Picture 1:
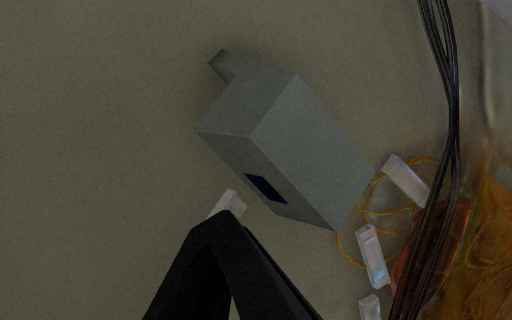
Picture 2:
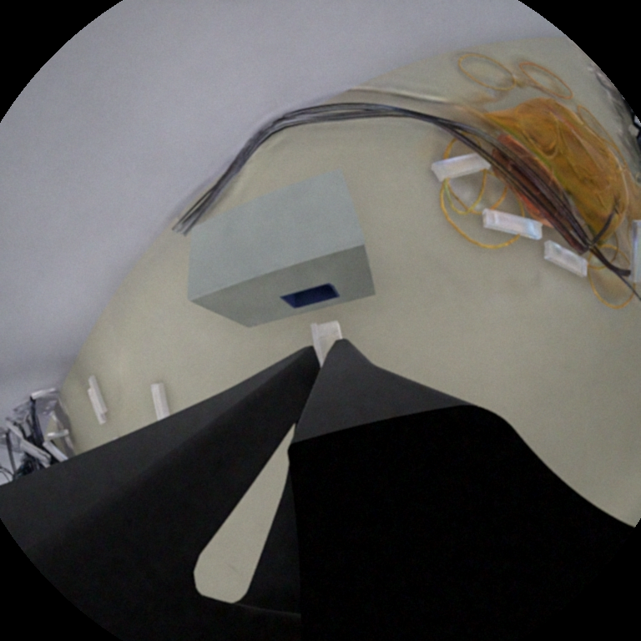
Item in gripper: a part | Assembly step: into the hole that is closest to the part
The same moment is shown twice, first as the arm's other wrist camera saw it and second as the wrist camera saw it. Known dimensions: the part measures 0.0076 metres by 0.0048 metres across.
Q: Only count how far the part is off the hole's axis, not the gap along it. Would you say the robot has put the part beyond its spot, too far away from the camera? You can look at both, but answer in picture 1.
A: Yes

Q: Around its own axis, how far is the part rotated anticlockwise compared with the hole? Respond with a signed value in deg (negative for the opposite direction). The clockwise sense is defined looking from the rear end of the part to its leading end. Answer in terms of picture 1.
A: -3

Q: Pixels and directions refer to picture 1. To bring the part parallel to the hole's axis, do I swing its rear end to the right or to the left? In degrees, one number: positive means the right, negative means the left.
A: -1
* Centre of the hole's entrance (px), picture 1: (266, 188)
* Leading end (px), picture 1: (238, 196)
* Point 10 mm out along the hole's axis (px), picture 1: (247, 215)
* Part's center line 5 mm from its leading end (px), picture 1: (229, 209)
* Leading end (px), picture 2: (324, 323)
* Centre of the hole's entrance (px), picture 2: (311, 296)
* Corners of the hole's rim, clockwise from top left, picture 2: (282, 296), (329, 283), (338, 296), (295, 308)
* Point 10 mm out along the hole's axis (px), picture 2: (317, 333)
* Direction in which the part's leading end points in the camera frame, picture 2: [-0.17, -0.93, 0.32]
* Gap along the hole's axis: 4.8 mm
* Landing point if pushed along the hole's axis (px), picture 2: (322, 307)
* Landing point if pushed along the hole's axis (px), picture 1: (247, 184)

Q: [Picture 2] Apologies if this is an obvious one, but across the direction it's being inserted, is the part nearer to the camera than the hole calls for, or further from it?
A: further

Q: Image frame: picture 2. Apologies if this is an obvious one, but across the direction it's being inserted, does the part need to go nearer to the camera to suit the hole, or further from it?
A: nearer

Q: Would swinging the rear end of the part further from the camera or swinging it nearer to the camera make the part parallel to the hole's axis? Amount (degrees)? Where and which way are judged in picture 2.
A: 1° further

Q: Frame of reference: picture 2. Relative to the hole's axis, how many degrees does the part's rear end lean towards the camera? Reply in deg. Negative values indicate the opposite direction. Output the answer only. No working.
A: 1
